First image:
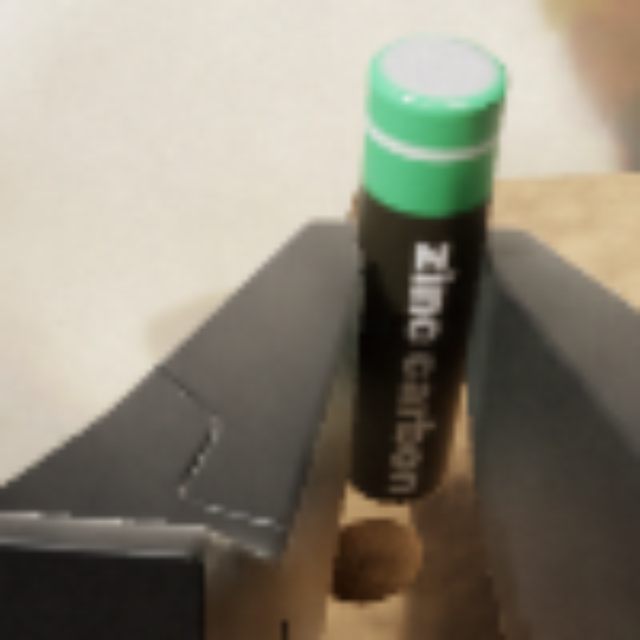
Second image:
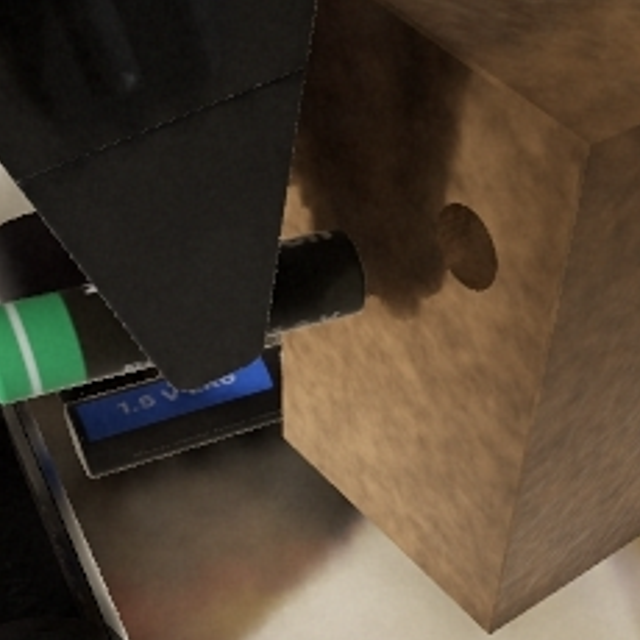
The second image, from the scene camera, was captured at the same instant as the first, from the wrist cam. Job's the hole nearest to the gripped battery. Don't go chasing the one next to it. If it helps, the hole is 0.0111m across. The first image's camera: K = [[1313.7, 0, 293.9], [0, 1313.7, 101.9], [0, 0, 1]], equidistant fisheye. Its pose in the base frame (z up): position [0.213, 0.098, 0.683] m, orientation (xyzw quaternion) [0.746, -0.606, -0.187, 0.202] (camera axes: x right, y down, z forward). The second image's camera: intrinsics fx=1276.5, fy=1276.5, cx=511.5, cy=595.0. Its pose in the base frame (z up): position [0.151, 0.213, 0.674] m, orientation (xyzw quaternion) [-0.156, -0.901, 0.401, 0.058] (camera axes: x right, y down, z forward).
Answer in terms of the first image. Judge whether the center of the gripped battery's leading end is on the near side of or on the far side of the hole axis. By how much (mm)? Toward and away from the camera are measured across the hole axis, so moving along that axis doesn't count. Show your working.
The first image: leading end at (392, 473), hole at (368, 560)
The second image: leading end at (359, 268), hole at (466, 247)
Let g be the gap along the axis, d the offset away from the first image's camera, and s the offset to the right in the first image
s ≈ 4.6 mm
In the first image it looks 7.1 mm out along the axis: 0.63 g + 0.77 d - 0.02 s = 7.1
In the second image it looks -3.0 mm across the axis (down is positive): 0.93 d - 0.38 s = -3.0
Solving: g = 13.1 mm, d = -1.3 mm
So: 1.3 mm to the near side
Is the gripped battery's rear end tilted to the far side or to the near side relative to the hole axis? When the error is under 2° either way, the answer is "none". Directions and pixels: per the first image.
near side
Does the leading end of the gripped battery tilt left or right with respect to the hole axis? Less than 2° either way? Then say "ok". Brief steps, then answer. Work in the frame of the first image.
Leading end at (392, 473)
30 mm back along its center line: (422, 221)
If it were straight, that would be at (324, 221)
The difference has a component of 93.3 px right
At about 12.79 px/mm, that's 93.3 / 12.79 = 7.3 mm
Its rear end leans asin(7.3 / 30) = 14° that way, so its leading end points left
So: left
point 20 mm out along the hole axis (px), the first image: (326, 426)
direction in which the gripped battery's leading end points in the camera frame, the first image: [-0.03, 0.83, 0.55]
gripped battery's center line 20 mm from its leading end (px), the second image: (199, 306)
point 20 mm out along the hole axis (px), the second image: (338, 305)
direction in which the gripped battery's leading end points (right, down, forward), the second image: [0.88, -0.32, 0.36]
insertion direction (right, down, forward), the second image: [0.73, -0.47, 0.50]
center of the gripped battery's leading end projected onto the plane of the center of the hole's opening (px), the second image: (441, 232)
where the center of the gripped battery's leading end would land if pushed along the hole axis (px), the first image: (415, 557)
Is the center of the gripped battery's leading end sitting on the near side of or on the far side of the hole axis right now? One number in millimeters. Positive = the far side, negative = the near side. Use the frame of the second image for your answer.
+3.8
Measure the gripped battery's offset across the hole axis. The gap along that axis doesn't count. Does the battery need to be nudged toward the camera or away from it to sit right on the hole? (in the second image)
Toward it
